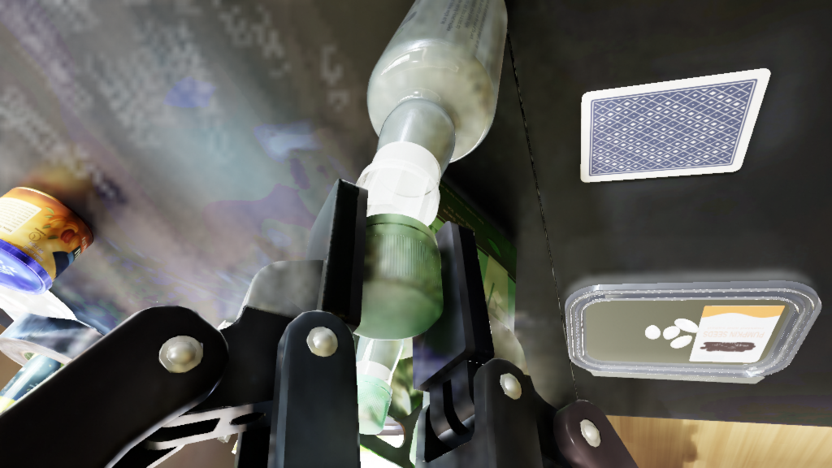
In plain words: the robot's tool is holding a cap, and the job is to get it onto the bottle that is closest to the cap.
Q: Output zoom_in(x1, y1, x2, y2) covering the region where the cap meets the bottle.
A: zoom_in(300, 120, 490, 310)
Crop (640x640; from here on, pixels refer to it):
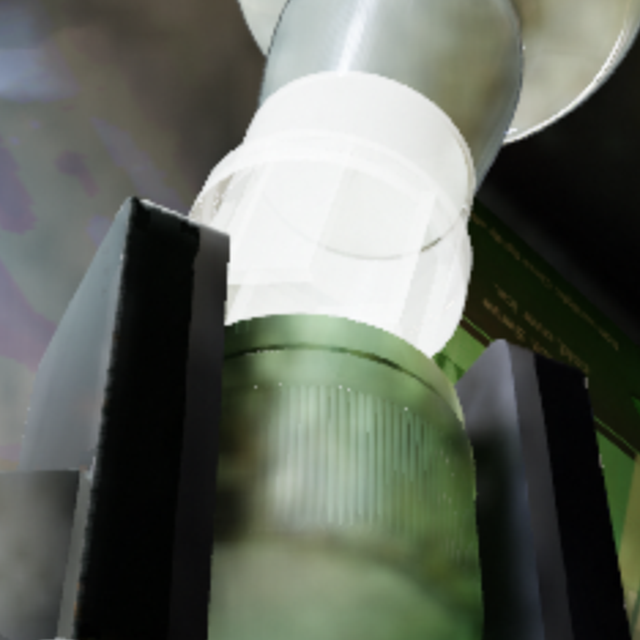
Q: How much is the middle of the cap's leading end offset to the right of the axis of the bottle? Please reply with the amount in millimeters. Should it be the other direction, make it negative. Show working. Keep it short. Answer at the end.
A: Leading end at (301, 430), bottle at (291, 363)
Gap along the axis ≈ 5.1 mm
Pushed straight on, it lands at (316, 384)
Its miss has a component of 30.7 px to the right
Scale that way ≈ 12.7 px/mm
Offset = 30.7 / 12.7 = 2.4 mm
Final answer: 2.4
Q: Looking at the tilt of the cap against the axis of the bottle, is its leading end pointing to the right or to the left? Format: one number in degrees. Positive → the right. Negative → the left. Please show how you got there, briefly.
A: Leading end at (301, 430)
10 mm back along its center line: (299, 533)
If it were straight, that would be at (267, 531)
The difference has a component of 30.5 px to the right
At about 13.91 px/mm, that's 30.5 / 13.91 = 2.2 mm
Its back end leans asin(2.2 / 10) = 13° that way, so its leading end points to the left
Final answer: -13
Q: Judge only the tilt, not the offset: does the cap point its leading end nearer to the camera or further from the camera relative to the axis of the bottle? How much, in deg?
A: Further, 4 degrees
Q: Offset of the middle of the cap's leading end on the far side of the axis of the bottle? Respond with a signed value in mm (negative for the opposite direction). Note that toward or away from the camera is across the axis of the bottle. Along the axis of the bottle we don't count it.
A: 1.3
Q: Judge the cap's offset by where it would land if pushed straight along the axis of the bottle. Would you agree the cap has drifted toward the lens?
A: No
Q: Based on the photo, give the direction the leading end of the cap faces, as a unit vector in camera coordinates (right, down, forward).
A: [-0.03, -0.71, 0.70]
